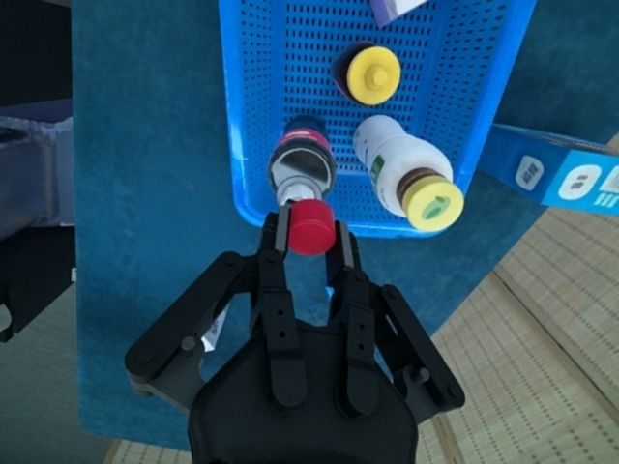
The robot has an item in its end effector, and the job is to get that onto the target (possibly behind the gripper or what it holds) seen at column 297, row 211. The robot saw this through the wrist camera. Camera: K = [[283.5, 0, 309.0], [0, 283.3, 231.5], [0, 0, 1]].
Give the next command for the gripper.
Tilt the item's rear end 14° nearer to the camera, pivoting on its leading end. Move the item 8.4 mm to the left and 1.1 mm further from the camera. Then guide it straight on.
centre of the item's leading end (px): (310, 217)
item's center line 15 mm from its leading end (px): (310, 233)
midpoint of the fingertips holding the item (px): (308, 230)
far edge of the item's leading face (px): (308, 233)
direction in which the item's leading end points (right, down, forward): [0.00, -0.70, 0.71]
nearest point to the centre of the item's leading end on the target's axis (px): (296, 218)
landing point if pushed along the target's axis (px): (310, 210)
